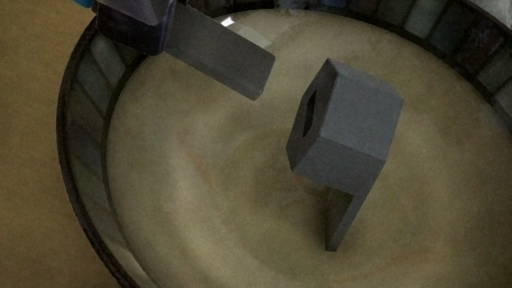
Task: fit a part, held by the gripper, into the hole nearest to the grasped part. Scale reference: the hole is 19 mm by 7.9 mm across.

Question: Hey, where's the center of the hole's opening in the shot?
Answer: (309, 113)
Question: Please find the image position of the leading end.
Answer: (266, 79)
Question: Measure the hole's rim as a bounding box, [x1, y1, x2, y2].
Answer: [302, 87, 316, 139]
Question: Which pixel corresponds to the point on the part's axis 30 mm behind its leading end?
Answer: (188, 34)
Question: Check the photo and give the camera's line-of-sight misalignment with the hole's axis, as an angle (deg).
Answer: 76°
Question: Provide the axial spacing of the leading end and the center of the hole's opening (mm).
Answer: 20 mm
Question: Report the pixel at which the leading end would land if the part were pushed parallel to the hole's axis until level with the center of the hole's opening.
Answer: (318, 100)
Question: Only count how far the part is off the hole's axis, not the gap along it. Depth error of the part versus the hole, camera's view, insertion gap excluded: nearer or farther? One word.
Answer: nearer
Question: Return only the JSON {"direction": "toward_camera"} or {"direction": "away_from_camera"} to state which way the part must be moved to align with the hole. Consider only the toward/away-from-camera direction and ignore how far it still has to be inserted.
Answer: {"direction": "away_from_camera"}
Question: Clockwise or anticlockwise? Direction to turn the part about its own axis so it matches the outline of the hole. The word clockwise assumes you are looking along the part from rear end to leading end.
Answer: anticlockwise
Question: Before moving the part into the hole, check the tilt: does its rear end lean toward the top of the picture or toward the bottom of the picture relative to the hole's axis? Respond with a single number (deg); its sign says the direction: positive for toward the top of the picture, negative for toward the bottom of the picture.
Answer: 8
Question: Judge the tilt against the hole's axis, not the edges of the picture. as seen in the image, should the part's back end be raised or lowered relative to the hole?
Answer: it should be lowered.
